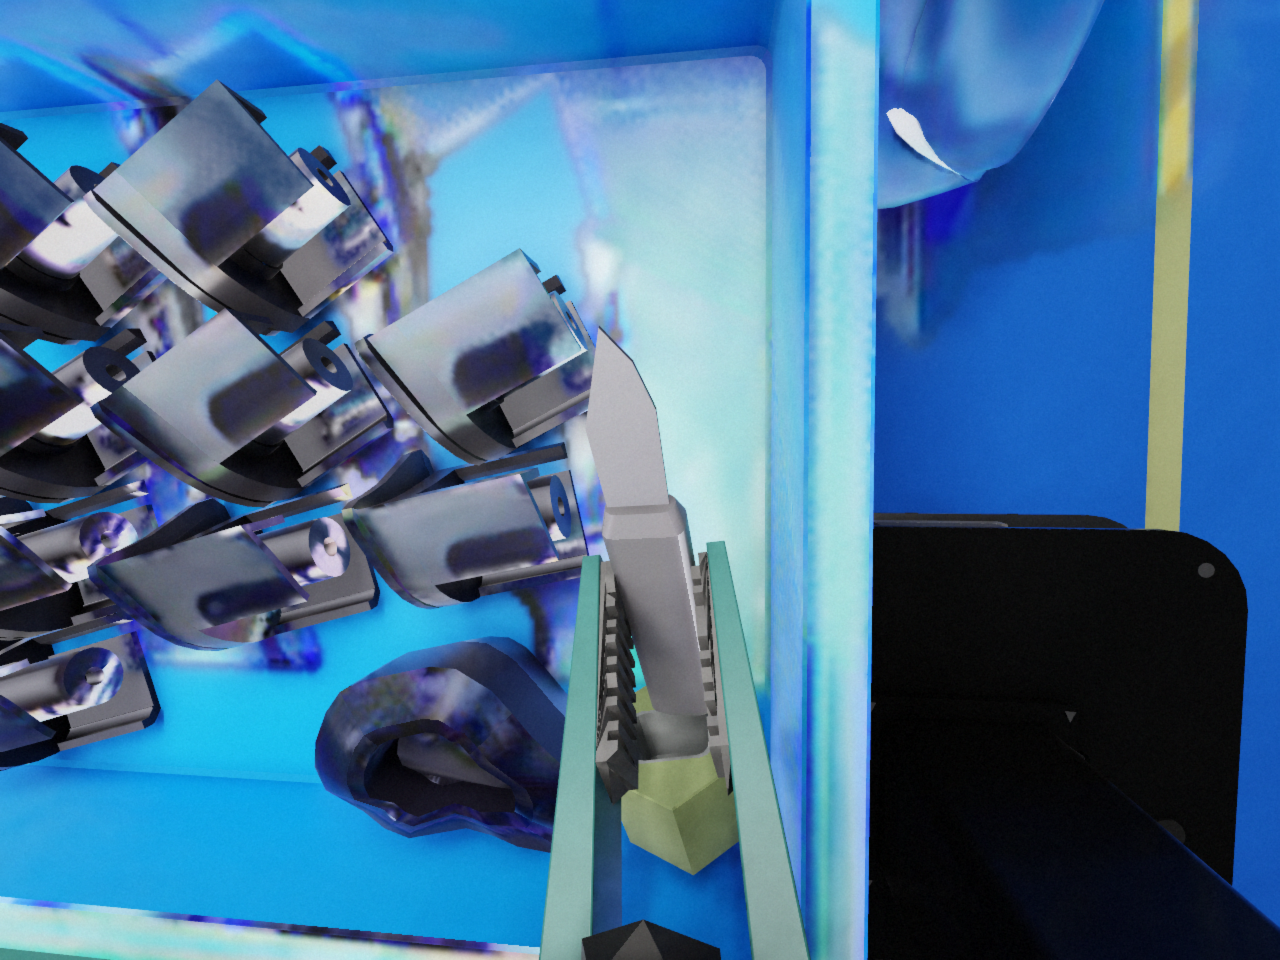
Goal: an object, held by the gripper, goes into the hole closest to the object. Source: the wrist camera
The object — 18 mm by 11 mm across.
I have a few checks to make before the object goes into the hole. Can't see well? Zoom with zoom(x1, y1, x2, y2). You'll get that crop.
zoom(500, 470, 860, 830)
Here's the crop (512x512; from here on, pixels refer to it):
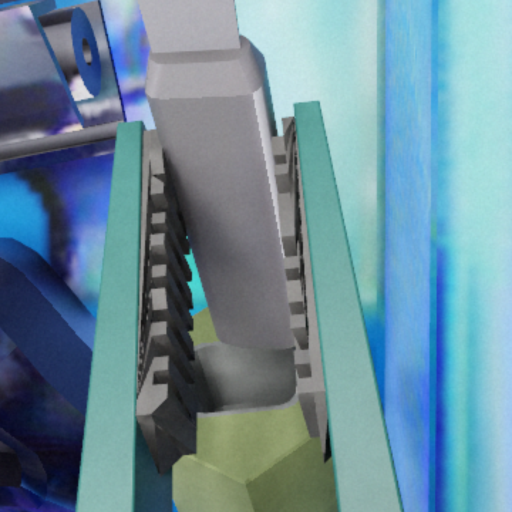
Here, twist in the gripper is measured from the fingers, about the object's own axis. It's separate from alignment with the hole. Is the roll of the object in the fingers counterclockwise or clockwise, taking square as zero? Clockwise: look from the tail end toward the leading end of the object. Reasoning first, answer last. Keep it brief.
Across its leading end, its midline runs from (226, 329) to (303, 330)
Square in the fingers, that would run from (226, 333) to (303, 327)
So it's rolled about 6° clockwise
=> clockwise
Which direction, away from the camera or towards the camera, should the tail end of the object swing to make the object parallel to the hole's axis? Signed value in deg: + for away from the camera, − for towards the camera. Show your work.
If it were straight, the object would be seen about 37° from end-on
It's seen about 31° from end-on
Its tail end leans 37 - 31 = 6° towards the camera, so its leading end points away from the camera
=> 6
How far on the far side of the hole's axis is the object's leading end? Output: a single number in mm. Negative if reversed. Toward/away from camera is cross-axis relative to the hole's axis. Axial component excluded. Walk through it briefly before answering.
Leading end at (264, 330), hole at (240, 374)
Gap along the axis ≈ 4.1 mm
Pushed straight in, it lands at (267, 342)
Its miss has a component of 23.2 px away from the camera
Scale that way ≈ 4.4 px/mm
Offset = 23.2 / 4.4 = 5.3 mm
=> 5.3
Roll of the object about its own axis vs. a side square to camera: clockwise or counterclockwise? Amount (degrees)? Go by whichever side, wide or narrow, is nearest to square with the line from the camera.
15° clockwise
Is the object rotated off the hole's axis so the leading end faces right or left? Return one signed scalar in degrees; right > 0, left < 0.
-1
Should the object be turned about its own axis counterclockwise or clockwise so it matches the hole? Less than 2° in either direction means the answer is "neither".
counterclockwise
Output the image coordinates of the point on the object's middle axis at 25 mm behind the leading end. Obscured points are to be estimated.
(247, 256)
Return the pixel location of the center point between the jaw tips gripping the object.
(228, 154)
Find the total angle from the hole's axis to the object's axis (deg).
5
